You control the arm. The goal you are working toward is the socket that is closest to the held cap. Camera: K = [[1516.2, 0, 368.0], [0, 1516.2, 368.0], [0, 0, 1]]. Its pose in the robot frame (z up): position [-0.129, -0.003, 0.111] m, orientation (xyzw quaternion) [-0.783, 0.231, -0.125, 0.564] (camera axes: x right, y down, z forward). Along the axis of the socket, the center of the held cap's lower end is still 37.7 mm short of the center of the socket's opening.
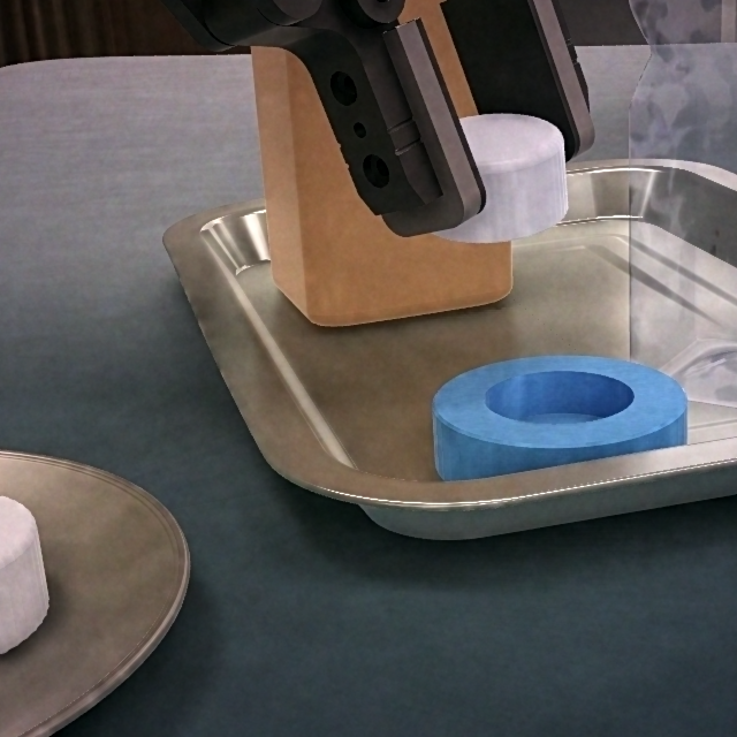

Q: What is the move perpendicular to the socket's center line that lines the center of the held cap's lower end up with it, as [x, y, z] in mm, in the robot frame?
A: [7.2, -10.2, 0.0]
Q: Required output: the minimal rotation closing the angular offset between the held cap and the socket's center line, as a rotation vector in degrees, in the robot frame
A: [-7, 7, 0]
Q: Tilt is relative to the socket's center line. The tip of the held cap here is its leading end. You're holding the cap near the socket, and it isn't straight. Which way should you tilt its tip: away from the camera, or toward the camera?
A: toward
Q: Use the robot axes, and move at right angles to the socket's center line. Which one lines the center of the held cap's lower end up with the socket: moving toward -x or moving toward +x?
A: +x
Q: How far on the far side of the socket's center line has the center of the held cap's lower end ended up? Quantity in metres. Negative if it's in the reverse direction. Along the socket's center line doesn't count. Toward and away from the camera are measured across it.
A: 0.0042
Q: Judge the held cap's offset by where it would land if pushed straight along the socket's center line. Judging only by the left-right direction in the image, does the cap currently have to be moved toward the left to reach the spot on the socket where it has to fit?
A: No
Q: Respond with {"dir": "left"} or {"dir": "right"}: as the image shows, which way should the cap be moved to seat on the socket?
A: {"dir": "right"}
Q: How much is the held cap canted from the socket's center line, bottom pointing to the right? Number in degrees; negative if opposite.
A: 2
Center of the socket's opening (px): (558, 396)
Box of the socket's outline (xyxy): [483, 371, 633, 424]
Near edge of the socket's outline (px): (560, 424)
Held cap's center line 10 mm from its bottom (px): (490, 165)
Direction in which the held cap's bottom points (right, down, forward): [0.11, 0.87, 0.48]
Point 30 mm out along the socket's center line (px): (555, 253)
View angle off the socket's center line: 69 deg
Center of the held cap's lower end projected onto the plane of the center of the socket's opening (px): (500, 390)
